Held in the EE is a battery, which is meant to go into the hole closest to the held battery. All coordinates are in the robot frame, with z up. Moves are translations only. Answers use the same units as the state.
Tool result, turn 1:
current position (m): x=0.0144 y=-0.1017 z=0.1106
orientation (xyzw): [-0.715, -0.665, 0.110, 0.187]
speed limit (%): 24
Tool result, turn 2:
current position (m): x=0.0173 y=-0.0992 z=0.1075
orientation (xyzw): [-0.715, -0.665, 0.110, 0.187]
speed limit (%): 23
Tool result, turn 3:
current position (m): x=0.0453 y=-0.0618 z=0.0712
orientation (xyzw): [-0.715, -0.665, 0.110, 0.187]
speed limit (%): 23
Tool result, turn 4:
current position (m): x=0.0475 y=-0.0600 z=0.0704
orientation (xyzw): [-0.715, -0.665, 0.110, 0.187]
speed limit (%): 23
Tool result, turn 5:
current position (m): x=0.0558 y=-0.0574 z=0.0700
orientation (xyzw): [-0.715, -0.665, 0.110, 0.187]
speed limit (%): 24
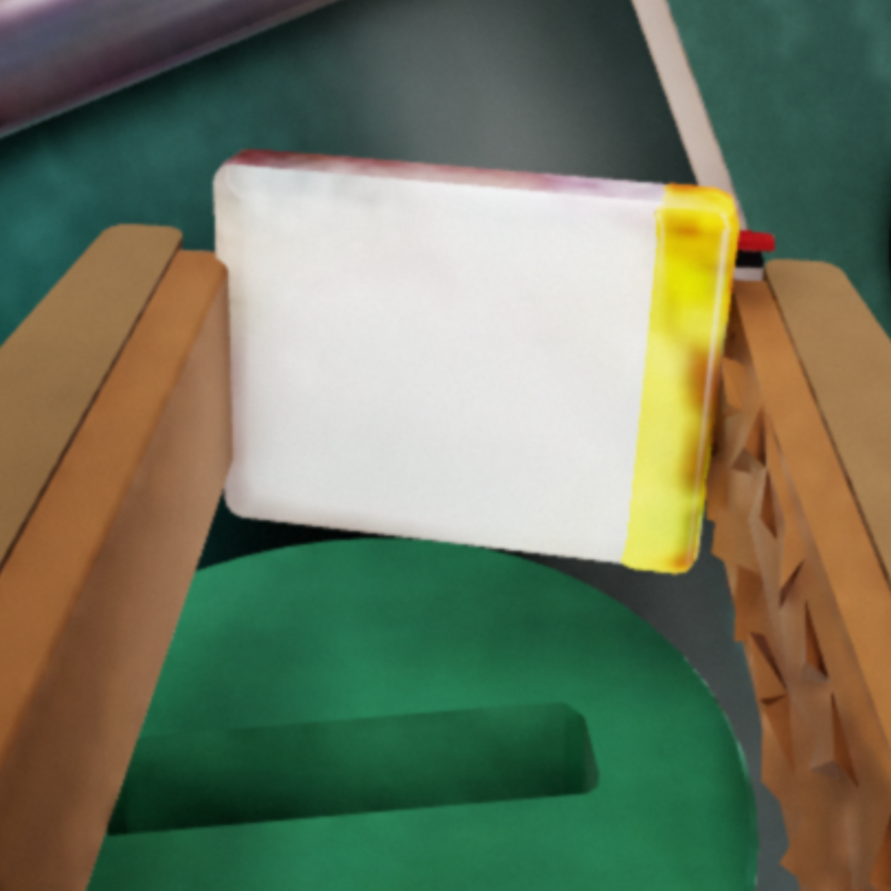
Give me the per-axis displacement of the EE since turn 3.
x=0.0105 y=0.0044 z=-0.0012
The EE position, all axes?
x=0.0558 y=-0.0574 z=0.0700
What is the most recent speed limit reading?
24%
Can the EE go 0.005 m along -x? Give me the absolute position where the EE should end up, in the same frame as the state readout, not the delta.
x=0.0508 y=-0.0574 z=0.0700
